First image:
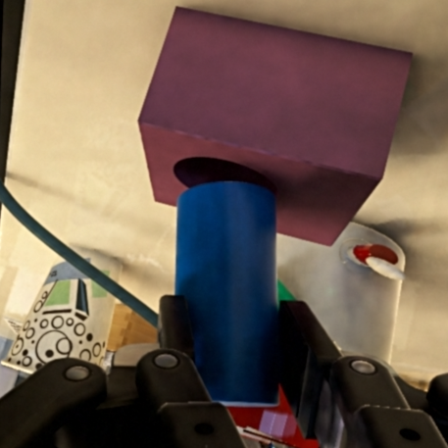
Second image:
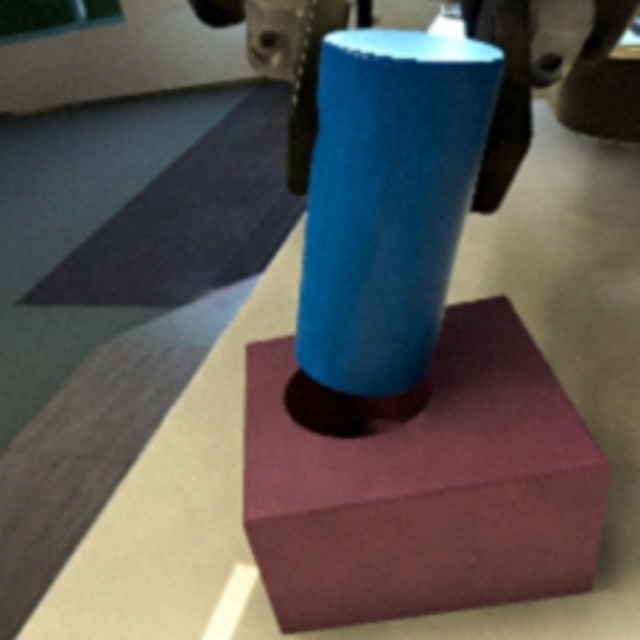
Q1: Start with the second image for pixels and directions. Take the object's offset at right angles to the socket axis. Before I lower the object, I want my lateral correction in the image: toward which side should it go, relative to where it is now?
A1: The left.
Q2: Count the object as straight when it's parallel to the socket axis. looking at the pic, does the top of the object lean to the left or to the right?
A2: right
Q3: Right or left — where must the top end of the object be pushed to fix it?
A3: It must be pushed to the left.
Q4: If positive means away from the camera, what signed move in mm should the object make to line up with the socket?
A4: -2.4 mm
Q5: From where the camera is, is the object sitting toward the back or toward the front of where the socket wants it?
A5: back
